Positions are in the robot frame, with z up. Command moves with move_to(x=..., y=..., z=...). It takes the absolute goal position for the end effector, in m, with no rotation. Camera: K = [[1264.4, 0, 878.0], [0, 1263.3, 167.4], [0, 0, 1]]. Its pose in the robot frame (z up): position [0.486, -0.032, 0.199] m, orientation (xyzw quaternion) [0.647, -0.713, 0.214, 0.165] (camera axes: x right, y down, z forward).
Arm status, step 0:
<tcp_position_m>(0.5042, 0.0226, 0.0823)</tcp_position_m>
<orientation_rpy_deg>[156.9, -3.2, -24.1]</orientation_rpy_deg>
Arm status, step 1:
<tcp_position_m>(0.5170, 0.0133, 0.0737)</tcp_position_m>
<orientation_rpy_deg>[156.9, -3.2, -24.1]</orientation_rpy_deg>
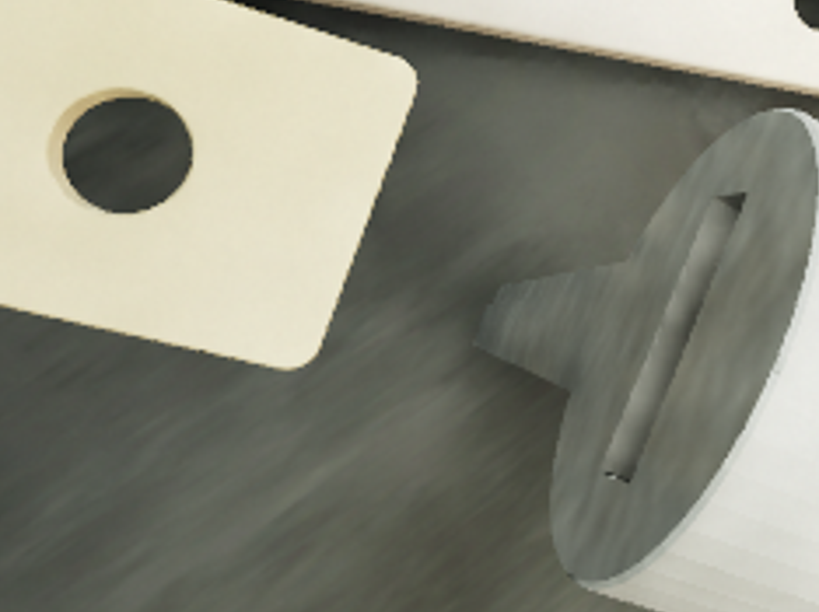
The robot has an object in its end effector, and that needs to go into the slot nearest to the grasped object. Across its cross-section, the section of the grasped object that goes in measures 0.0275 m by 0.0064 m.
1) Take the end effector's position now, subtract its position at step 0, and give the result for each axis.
(0.0128, -0.0093, -0.0086)
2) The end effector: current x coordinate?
0.5170 m
